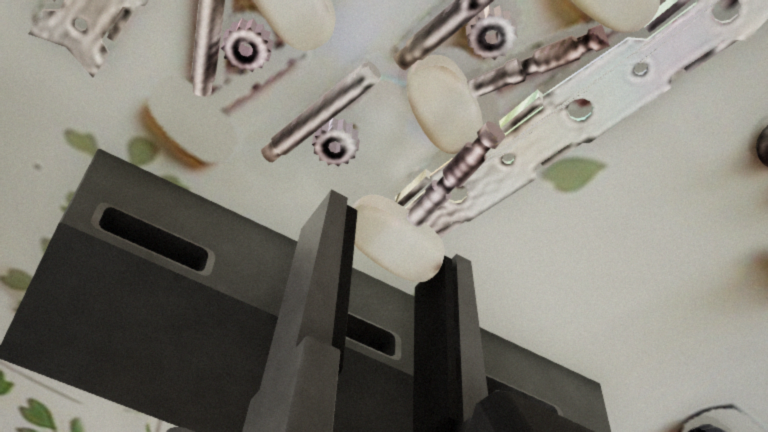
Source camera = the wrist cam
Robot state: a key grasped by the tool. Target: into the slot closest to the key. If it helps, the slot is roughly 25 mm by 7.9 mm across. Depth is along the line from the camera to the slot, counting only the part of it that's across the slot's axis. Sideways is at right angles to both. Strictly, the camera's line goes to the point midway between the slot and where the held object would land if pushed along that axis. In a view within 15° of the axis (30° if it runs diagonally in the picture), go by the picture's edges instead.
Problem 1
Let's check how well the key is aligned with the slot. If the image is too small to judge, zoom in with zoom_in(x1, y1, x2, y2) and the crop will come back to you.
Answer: zoom_in(150, 32, 550, 432)
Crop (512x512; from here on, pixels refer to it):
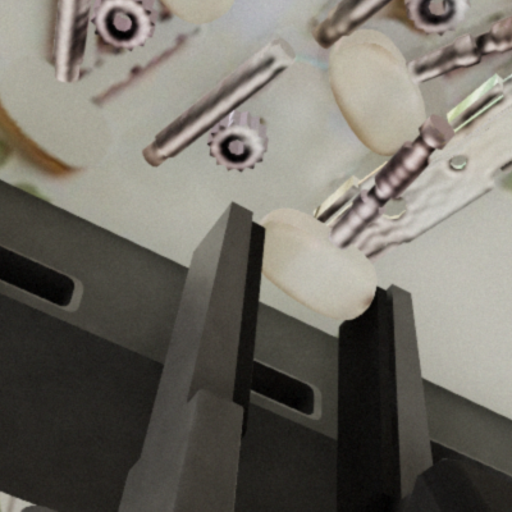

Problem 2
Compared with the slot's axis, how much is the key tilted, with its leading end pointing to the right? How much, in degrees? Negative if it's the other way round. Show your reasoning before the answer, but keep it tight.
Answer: Leading end at (291, 289)
30 mm back along its center line: (395, 175)
If it were straight, that would be at (387, 168)
The difference has a component of 9.6 px to the right
At about 6.22 px/mm, that's 9.6 / 6.22 = 1.5 mm
Its tail end leans asin(1.5 / 30) = 3° that way, so its leading end points to the left
Final answer: -3

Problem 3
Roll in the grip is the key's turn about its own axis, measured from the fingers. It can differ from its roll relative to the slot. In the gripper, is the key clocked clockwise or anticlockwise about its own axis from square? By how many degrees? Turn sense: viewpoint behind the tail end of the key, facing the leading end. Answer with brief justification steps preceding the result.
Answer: Across its leading end, its midline runs from (251, 261) to (331, 316)
Square in the fingers, that would run from (250, 267) to (332, 310)
So it's rolled about 12° clockwise
Final answer: Clockwise, 12°

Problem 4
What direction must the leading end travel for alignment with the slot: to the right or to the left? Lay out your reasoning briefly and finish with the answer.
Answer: Leading end at (291, 289), slot at (257, 377)
Gap along the axis ≈ 22.3 mm
Pushed straight in, it lands at (230, 366)
Its miss has a component of 27.7 px to the left
Scale that way ≈ 5.36 px/mm
Offset = 27.7 / 5.36 = 5.2 mm
Final answer: Right

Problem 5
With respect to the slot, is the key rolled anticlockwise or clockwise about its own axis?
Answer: Clockwise

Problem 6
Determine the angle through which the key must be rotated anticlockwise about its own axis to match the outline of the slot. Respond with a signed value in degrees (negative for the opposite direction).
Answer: 12

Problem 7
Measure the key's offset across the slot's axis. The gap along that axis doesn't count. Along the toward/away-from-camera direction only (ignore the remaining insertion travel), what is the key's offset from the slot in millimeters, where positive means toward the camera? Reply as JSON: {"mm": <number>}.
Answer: {"mm": 2.7}

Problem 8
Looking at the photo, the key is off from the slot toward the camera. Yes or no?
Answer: Yes
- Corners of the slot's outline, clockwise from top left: (200, 336), (314, 387), (313, 417), (196, 366)
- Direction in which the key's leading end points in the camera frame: [-0.56, 0.64, 0.53]
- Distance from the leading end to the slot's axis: 5.9 mm
